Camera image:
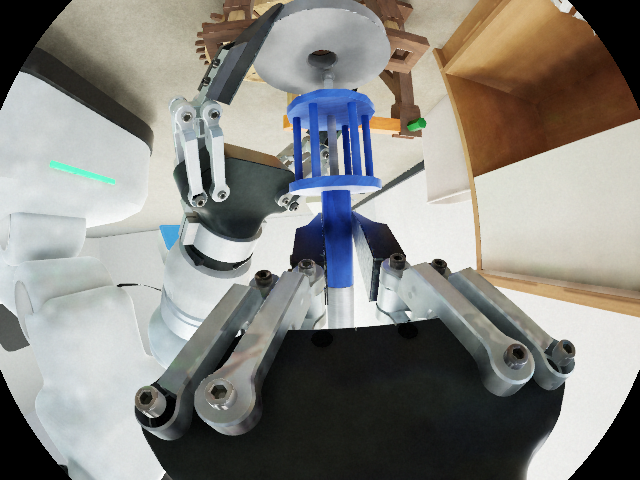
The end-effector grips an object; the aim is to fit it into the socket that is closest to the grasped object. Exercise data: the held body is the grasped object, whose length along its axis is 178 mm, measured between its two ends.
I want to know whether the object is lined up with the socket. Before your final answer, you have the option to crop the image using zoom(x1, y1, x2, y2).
zoom(280, 0, 380, 100)
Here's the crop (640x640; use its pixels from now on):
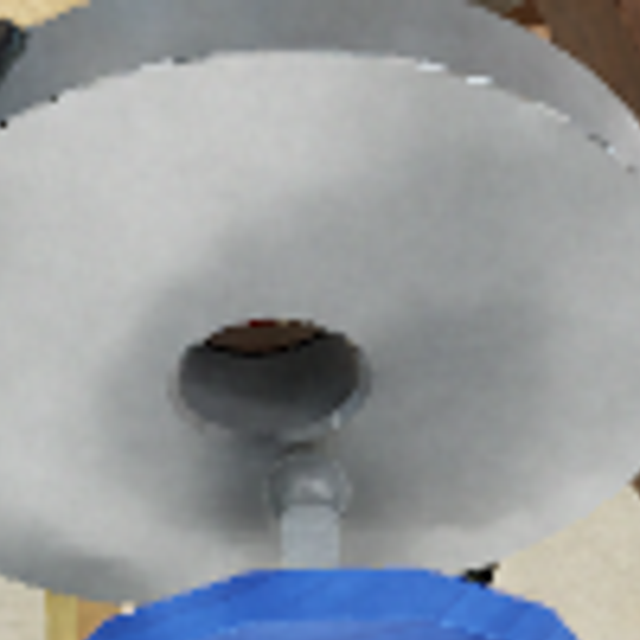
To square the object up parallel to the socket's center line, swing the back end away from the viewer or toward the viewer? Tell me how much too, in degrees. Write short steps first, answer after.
If it were straight, the object would be seen about 50° from end-on
It's seen about 56° from end-on
Its back end leans 56 - 50 = 6° away from the viewer, so its leading end points toward the viewer
Final answer: toward, 6°
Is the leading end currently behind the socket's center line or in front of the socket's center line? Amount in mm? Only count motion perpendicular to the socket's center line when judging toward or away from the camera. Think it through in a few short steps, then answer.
Leading end at (303, 459), socket at (270, 384)
Gap along the axis ≈ 2.1 mm
Pushed straight in, it lands at (301, 443)
Its miss has a component of 61.6 px away from the viewer
Scale that way ≈ 6.56 px/mm
Offset = 61.6 / 6.56 = 9.4 mm
Final answer: behind, 9.4 mm
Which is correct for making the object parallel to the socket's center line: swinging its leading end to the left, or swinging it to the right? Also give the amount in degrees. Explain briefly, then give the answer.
Leading end at (303, 459)
10 mm back along its center line: (310, 542)
If it were straight, that would be at (313, 536)
The difference has a component of 3.6 px to the left
At about 10.82 px/mm, that's 3.6 / 10.82 = 0.3 mm
Its back end leans asin(0.3 / 10) = 2° that way, so its leading end points to the right
Final answer: left, 2°
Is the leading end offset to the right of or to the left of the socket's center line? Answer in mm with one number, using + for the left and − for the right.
-2.2
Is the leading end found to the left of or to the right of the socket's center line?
right
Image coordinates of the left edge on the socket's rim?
(174, 396)
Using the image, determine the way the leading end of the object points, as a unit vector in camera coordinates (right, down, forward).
[-0.05, -0.99, -0.11]
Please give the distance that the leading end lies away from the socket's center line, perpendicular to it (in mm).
9.6 mm
